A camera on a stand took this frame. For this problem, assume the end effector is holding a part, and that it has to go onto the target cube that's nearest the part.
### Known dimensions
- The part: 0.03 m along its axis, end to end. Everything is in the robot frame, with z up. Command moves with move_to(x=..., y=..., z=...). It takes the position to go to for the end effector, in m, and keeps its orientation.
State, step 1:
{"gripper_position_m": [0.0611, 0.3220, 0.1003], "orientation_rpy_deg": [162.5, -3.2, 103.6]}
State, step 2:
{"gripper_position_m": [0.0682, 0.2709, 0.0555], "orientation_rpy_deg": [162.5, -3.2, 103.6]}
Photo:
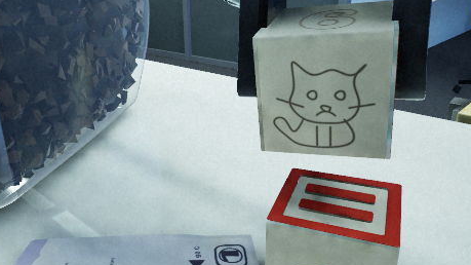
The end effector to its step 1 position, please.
move_to(x=0.0611, y=0.3220, z=0.1003)
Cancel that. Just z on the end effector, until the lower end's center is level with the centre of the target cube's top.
move_to(x=0.0682, y=0.2709, z=0.0415)
